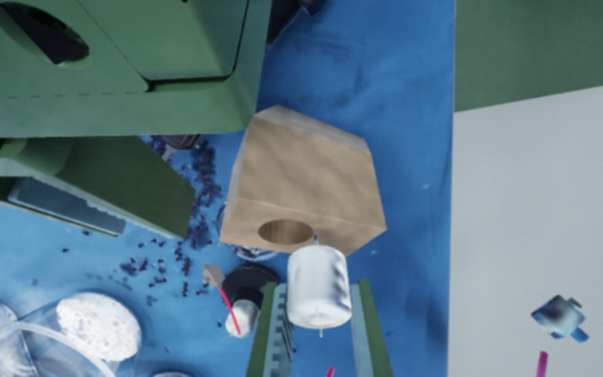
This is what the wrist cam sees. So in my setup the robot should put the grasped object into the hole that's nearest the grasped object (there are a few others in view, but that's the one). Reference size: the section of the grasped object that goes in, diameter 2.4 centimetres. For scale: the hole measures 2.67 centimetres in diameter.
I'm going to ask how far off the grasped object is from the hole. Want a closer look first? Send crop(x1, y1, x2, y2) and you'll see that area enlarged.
crop(150, 117, 410, 377)
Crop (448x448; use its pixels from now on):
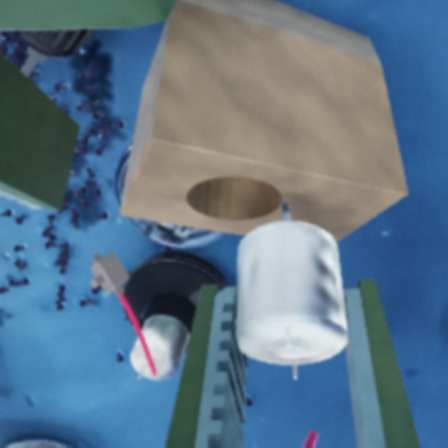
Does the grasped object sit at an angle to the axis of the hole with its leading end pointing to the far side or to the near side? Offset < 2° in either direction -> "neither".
Far side
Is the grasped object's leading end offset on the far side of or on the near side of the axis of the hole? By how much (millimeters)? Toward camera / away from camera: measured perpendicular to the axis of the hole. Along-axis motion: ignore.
Near side, 5.3 mm
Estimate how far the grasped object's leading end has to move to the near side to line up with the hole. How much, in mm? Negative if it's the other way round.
-5.3
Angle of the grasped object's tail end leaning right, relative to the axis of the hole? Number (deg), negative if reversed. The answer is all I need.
-0.6
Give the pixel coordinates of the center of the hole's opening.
(234, 200)
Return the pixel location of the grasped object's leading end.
(285, 204)
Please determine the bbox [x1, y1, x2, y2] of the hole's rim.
[185, 176, 282, 220]
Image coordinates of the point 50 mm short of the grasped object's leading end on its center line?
(294, 422)
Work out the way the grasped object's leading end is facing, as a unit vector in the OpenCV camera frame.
[0.01, -0.69, 0.73]
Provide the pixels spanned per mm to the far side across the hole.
1.6
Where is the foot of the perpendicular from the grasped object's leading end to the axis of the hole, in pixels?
(234, 212)
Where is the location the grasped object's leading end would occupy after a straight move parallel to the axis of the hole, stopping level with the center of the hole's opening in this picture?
(285, 191)
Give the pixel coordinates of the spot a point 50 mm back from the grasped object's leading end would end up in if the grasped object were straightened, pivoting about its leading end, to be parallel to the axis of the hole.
(294, 431)
